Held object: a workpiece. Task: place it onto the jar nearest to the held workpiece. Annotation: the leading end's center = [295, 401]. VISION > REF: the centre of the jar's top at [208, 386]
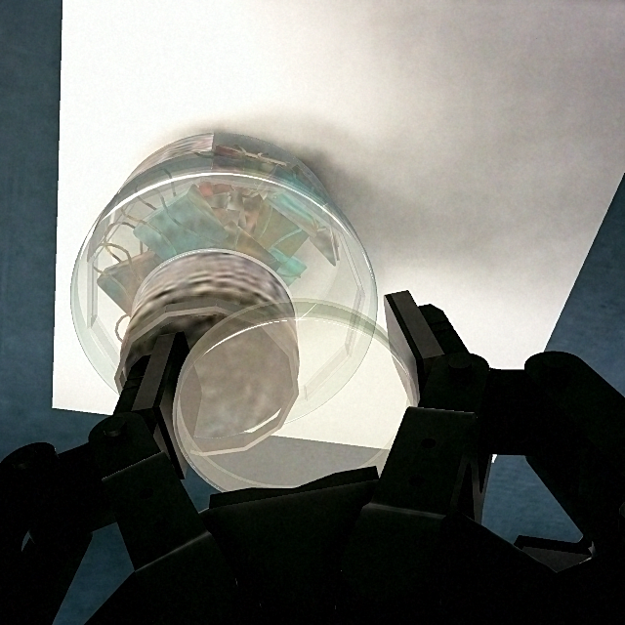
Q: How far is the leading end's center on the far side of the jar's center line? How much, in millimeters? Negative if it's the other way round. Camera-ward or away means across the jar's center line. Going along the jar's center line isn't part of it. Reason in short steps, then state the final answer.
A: Leading end at [295, 401], jar at [208, 386]
Gap along the axis ≈ 22.6 mm
Pushed straight on, it lands at [291, 353]
Its miss has a component of 34.5 px to the near side
Scale that way ≈ 2.94 px/mm
Offset = 34.5 / 2.94 = 11.7 mm
Final answer: -11.7
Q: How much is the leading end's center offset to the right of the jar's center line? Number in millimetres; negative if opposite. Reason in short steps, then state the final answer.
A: Leading end at [295, 401], jar at [208, 386]
Gap along the axis ≈ 22.6 mm
Pushed straight on, it lands at [291, 353]
Its miss has a component of 81.9 px right
Scale that way ≈ 3.55 px/mm
Offset = 81.9 / 3.55 = 23.1 mm
Final answer: 23.1
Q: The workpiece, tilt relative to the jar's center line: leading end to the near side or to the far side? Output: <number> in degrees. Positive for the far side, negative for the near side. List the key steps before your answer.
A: If it were straight, the workpiece would be seen about 37° from end-on
It's seen about 37° from end-on
Its back end leans 37 - 37 = 0°
Final answer: 0
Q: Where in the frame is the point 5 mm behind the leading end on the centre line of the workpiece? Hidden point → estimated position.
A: [296, 414]
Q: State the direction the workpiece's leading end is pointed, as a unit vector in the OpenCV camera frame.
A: [-0.07, -0.49, 0.87]
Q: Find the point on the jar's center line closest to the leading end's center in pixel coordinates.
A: [202, 438]
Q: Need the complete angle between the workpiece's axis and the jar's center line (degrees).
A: 0 deg
